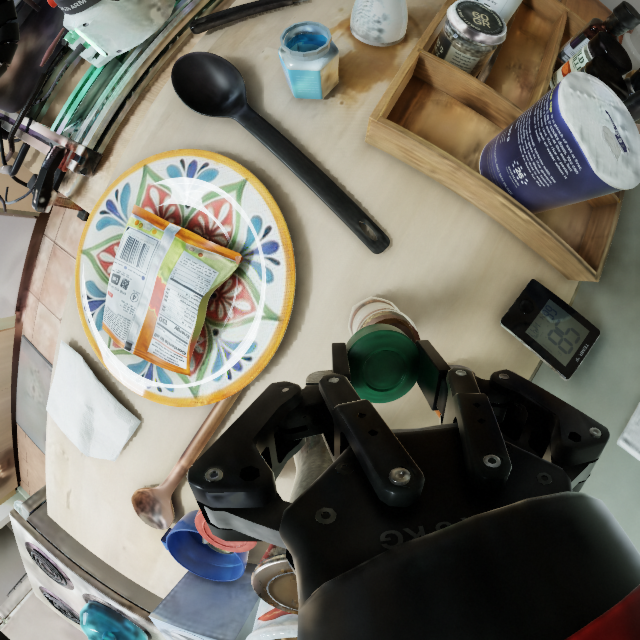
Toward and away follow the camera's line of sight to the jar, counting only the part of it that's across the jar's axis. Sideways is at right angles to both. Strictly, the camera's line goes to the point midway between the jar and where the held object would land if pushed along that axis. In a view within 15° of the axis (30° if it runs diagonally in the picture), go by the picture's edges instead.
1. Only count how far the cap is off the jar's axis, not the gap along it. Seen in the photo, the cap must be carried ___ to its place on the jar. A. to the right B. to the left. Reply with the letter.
A
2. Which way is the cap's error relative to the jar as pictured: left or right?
Left
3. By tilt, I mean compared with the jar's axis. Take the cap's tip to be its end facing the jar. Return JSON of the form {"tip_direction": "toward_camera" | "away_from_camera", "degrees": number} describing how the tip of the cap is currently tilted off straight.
{"tip_direction": "toward_camera", "degrees": 6}
